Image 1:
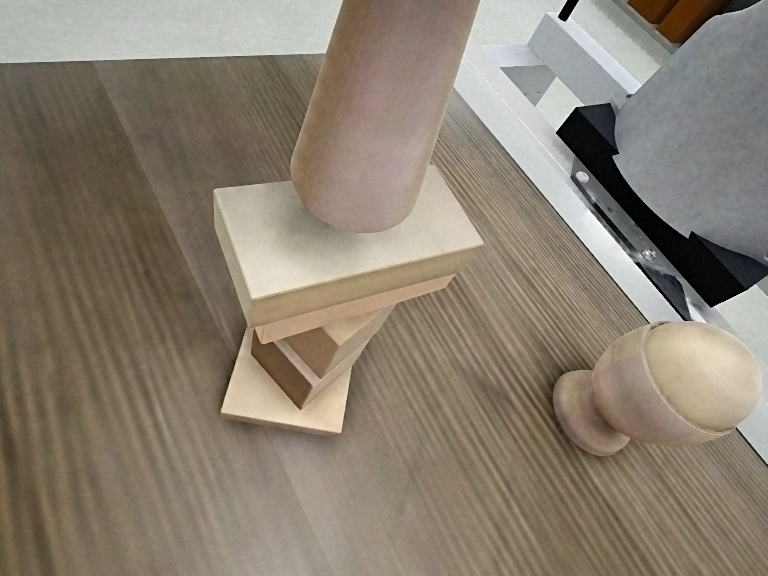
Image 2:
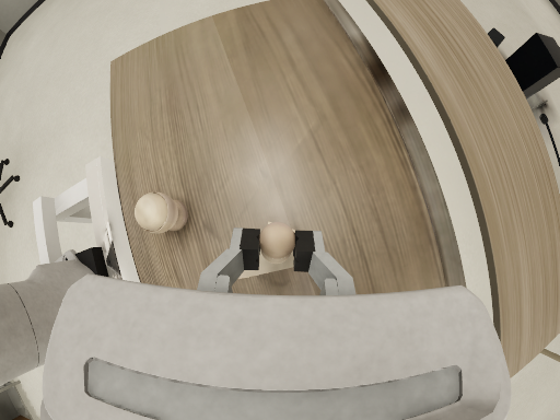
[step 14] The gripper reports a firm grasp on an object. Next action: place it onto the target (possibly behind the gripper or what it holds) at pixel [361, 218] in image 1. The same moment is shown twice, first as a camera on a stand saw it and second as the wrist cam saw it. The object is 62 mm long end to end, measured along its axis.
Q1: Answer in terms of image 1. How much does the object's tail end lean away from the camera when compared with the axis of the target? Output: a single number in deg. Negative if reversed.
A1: -11
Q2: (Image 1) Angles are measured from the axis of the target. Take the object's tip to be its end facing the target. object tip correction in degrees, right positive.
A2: -4
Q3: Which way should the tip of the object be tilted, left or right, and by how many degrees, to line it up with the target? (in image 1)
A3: Left, 4 degrees
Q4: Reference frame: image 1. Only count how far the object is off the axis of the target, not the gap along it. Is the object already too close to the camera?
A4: Yes
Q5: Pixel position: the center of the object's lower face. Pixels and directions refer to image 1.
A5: [356, 179]
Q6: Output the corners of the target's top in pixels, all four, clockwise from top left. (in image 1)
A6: [212, 187], [435, 163], [486, 243], [251, 299]
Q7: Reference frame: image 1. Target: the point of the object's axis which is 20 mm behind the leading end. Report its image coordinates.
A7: [374, 92]
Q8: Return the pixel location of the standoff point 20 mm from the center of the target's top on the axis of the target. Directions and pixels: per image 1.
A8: [387, 154]
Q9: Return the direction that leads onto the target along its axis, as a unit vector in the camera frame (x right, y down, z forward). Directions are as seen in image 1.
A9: [-0.30, 0.50, 0.81]
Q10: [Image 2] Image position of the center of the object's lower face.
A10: [276, 248]
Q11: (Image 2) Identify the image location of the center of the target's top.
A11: [268, 255]
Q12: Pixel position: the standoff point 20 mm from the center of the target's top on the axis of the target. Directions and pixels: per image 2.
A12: [265, 258]
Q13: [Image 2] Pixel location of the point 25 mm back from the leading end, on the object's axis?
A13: [278, 245]
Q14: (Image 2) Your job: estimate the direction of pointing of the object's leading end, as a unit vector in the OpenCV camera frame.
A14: [-0.09, 0.22, 0.97]
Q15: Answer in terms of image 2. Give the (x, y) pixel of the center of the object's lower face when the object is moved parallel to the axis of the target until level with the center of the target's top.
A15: [277, 246]
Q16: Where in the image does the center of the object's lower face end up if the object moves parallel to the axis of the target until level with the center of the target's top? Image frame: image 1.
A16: [333, 244]
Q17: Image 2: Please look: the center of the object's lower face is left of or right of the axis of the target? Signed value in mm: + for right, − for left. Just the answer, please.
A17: +8.1
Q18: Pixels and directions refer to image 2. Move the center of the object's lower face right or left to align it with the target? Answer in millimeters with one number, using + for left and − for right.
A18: +8.1
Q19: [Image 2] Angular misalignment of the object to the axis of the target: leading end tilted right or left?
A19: left
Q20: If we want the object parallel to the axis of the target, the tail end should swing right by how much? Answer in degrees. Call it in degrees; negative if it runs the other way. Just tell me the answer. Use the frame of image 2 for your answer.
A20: -9
